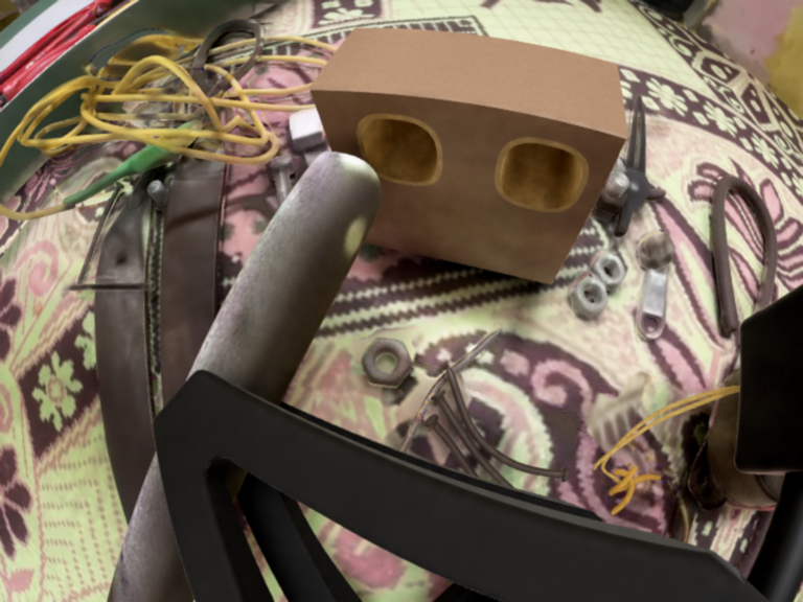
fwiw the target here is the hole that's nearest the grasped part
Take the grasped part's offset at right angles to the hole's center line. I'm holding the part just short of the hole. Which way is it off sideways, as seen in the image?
Left.
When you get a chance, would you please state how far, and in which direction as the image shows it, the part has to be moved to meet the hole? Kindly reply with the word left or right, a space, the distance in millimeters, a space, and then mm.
right 7.3 mm
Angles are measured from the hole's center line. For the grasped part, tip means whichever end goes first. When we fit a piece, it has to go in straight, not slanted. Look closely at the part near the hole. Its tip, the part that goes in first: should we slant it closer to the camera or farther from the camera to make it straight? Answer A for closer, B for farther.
B
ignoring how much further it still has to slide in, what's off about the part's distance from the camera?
it's too far
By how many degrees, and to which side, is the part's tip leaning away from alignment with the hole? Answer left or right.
6 degrees, right
